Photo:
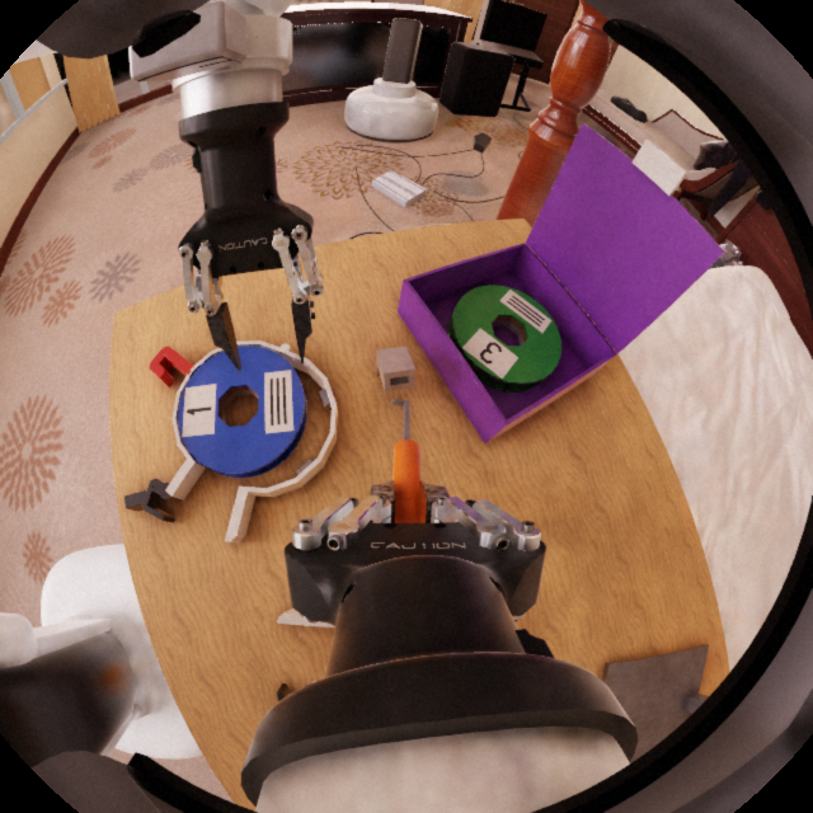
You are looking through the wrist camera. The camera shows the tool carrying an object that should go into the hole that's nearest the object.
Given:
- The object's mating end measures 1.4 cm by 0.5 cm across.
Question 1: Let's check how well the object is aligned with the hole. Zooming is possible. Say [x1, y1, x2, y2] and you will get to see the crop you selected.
[320, 330, 450, 460]
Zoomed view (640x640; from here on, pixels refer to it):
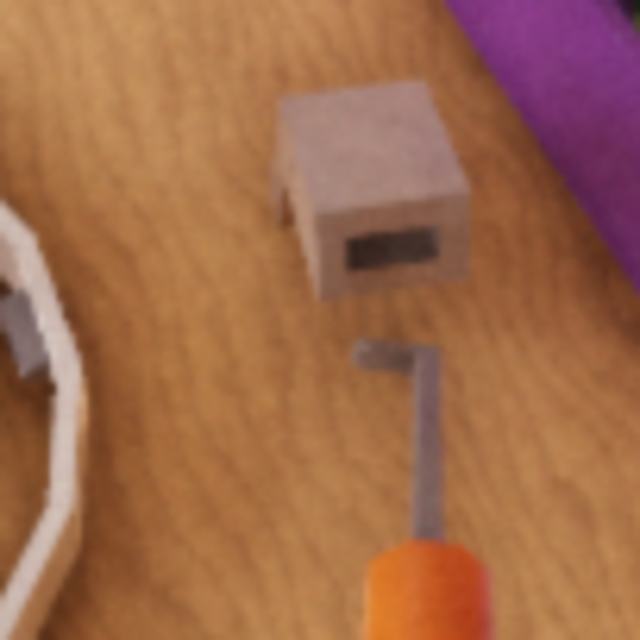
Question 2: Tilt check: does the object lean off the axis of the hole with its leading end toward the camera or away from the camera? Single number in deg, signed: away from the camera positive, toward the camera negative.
3.8
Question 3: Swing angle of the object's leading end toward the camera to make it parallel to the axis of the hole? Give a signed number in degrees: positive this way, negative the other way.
3.8
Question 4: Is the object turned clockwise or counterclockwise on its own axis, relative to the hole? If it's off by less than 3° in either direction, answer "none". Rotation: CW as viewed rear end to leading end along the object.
clockwise
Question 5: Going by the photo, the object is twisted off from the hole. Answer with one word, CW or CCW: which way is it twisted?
CW
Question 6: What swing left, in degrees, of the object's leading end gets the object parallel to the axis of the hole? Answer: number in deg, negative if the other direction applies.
12.2
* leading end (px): [396, 352]
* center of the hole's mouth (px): [393, 248]
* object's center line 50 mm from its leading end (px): [392, 578]
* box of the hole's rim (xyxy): [346, 224, 440, 272]
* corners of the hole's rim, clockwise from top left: [346, 237], [440, 224], [440, 259], [347, 272]
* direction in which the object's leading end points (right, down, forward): [0.00, -0.65, 0.76]
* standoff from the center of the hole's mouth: 25 mm
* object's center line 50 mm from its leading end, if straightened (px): [470, 575]
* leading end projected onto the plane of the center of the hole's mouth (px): [365, 259]
